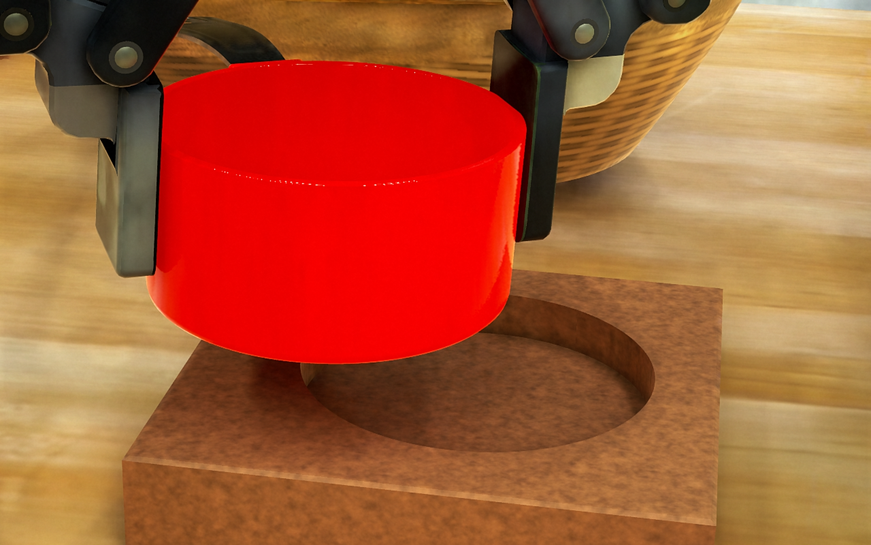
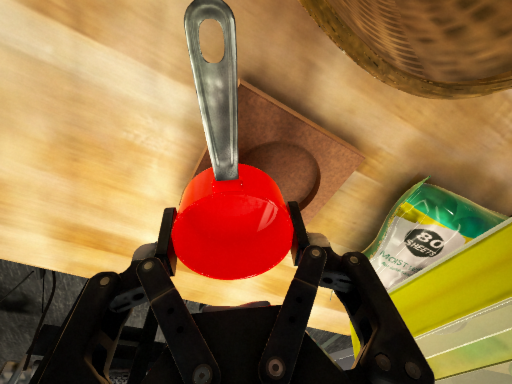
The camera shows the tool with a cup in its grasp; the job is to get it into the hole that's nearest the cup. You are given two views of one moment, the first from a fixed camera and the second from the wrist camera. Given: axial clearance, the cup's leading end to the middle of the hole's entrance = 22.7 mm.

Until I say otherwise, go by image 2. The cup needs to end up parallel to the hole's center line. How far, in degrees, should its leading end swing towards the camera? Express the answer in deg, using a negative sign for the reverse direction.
0
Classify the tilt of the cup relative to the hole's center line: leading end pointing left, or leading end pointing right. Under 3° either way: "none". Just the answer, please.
none
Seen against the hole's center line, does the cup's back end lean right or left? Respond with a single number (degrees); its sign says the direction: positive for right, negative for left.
+1
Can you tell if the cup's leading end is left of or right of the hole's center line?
left
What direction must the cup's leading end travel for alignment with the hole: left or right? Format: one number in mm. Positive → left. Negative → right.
-33.2
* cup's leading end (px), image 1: [329, 287]
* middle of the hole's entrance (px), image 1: [477, 364]
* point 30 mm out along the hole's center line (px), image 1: [483, 230]
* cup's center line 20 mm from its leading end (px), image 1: [331, 191]
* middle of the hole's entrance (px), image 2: [274, 184]
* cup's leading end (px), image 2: [233, 206]
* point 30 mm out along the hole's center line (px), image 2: [280, 208]
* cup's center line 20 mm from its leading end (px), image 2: [233, 225]
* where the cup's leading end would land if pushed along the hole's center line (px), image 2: [232, 188]
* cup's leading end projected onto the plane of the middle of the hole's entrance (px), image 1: [328, 391]
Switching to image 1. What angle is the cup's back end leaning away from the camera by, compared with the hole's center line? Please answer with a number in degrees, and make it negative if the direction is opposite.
0
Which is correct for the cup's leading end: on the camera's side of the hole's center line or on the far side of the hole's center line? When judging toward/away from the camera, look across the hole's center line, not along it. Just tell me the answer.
camera's side
